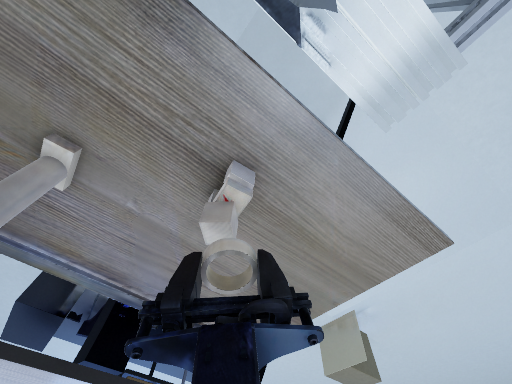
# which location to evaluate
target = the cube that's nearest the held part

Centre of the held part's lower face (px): (229, 259)
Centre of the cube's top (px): (217, 233)
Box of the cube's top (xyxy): [198, 221, 235, 245]
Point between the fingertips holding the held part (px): (229, 262)
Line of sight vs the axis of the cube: 45°
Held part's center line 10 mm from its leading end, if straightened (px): (227, 270)
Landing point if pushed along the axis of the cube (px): (235, 227)
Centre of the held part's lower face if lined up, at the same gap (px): (209, 266)

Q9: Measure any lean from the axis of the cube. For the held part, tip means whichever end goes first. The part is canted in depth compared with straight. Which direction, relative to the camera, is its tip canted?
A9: Away from the camera

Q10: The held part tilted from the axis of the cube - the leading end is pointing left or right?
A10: Left

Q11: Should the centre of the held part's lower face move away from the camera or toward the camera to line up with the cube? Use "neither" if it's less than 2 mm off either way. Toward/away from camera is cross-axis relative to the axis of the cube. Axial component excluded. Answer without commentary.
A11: Away

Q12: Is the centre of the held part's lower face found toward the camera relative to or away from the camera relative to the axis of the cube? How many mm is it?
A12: 12.7 mm toward
